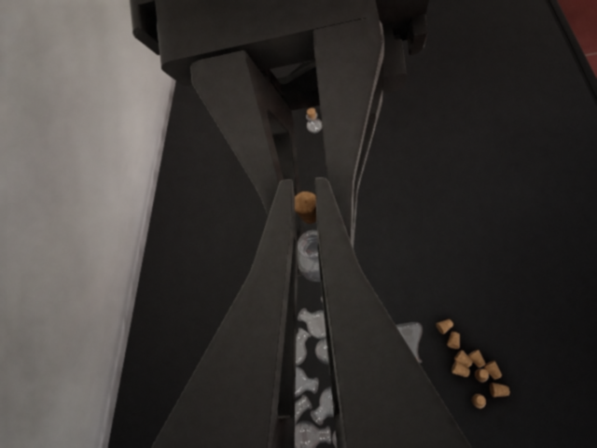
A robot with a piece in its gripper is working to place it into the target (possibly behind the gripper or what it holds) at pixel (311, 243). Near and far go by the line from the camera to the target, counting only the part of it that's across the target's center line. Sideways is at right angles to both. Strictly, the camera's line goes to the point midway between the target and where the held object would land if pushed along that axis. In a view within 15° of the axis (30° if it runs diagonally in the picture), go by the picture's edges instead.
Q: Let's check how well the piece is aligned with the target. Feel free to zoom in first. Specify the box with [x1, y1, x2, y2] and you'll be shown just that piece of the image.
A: [280, 190, 380, 290]
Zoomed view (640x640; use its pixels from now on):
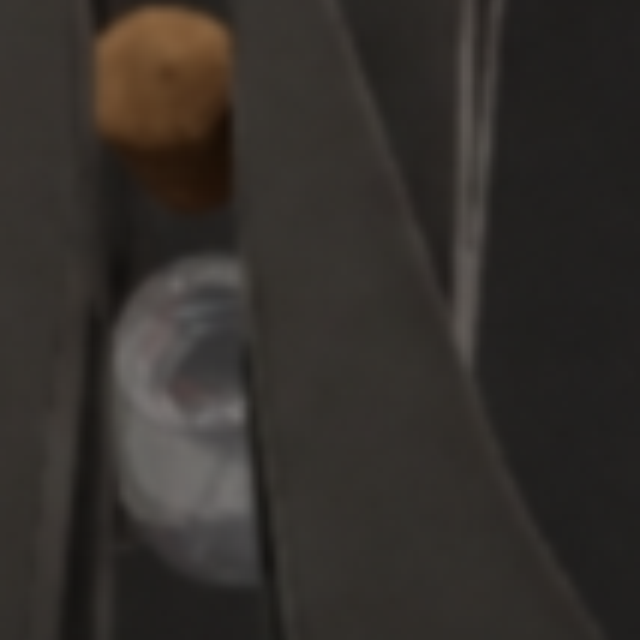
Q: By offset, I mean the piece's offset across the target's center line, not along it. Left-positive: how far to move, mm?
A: 3.4 mm
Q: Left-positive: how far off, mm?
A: -3.4 mm
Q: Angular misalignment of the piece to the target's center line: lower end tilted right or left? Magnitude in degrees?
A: 0°
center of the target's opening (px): (205,338)
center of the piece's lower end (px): (199,173)
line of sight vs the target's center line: 27°
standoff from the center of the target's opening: 1.26 cm
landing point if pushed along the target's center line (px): (248,281)
